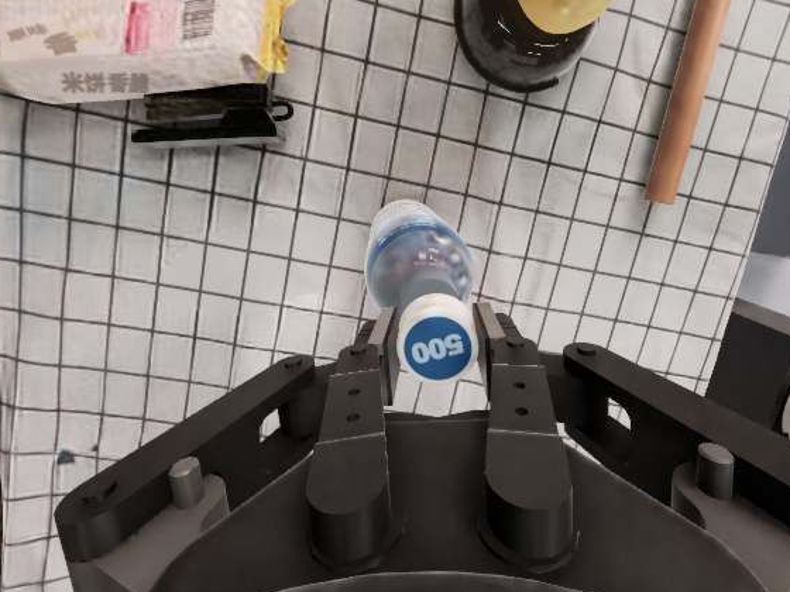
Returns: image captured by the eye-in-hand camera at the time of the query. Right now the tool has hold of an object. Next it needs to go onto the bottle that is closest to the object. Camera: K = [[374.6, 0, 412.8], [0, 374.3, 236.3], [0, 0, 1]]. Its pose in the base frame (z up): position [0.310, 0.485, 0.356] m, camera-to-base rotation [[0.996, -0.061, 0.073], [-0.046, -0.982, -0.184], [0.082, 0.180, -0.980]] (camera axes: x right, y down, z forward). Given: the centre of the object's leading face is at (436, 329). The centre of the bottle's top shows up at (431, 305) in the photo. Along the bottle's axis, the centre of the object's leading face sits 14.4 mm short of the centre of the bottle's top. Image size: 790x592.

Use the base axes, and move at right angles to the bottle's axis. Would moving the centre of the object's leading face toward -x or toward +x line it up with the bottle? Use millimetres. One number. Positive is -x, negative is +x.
0

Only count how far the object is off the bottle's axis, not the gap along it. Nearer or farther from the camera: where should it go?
nearer

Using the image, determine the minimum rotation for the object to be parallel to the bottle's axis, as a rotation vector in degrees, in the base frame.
[2, 7, 0]

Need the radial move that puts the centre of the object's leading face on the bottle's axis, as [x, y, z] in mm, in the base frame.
[-0.1, 5.0, 0.0]

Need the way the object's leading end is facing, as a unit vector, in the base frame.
[0.13, -0.03, -0.99]

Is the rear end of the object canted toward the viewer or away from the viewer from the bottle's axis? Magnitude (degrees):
Toward, 3.7 degrees

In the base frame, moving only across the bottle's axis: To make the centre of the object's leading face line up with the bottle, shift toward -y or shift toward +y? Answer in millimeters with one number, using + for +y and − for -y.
+5

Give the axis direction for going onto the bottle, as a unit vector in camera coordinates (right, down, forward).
[-0.08, -0.18, 0.98]

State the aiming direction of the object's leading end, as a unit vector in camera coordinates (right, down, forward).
[0.05, -0.16, 0.99]

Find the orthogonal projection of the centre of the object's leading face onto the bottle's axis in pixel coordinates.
(436, 318)

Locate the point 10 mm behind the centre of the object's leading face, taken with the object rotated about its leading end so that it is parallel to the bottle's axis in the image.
(440, 341)

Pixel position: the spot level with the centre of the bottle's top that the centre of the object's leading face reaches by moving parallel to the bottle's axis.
(432, 316)
